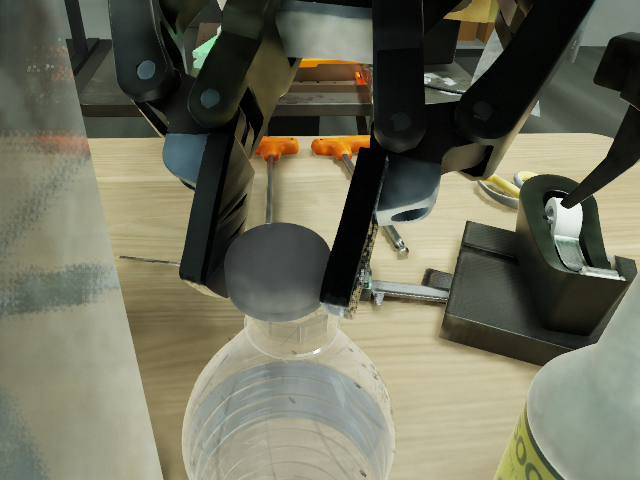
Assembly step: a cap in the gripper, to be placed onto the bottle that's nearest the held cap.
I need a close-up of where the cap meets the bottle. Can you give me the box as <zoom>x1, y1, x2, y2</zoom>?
<zoom>190, 160, 410, 380</zoom>
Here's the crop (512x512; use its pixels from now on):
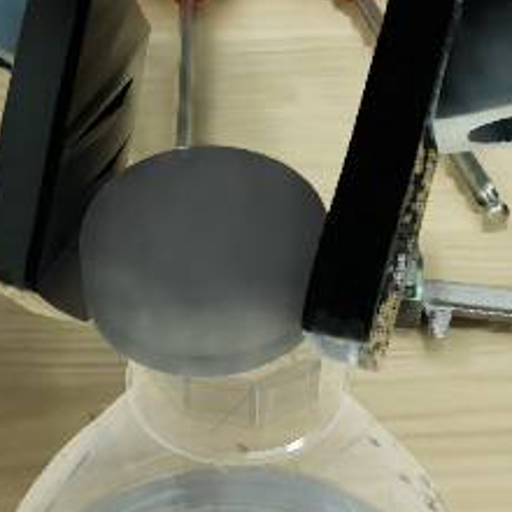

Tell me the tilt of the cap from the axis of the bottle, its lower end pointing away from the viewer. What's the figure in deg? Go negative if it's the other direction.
+8

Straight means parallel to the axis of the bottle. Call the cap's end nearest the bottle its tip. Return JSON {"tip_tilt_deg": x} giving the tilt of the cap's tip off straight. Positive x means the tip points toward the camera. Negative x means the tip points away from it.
{"tip_tilt_deg": -8}

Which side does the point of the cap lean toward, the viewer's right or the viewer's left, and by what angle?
The viewer's right, 2°

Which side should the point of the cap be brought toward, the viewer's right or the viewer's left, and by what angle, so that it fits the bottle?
The viewer's left, 2°
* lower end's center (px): (208, 283)
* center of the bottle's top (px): (239, 322)
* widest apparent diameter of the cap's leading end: 246 px
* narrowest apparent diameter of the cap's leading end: 181 px
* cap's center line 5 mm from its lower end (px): (207, 251)
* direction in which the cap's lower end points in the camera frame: [-0.02, 0.73, 0.68]

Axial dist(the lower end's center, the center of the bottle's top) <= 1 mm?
no
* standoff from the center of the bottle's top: 5.4 mm
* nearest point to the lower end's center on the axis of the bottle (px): (240, 284)
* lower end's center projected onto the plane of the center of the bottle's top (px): (208, 321)
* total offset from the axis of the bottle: 3.4 mm
